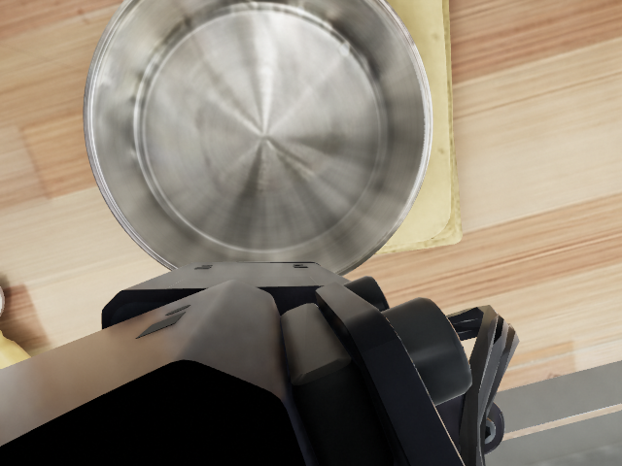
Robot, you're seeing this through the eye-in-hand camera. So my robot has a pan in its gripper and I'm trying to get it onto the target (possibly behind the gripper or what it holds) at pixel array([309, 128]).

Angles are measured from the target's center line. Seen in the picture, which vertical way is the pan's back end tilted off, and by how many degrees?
Up, 6.0°
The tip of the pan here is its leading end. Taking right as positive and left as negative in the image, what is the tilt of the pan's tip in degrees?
-3.6°
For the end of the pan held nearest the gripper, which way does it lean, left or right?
right
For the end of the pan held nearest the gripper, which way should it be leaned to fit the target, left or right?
left
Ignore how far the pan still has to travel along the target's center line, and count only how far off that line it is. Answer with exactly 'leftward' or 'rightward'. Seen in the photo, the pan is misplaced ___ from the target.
leftward
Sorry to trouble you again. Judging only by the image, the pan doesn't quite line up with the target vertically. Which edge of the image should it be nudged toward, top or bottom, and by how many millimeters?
Top, 1.6 mm
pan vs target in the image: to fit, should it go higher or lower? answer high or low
high
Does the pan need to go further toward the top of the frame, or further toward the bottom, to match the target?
Further toward the top
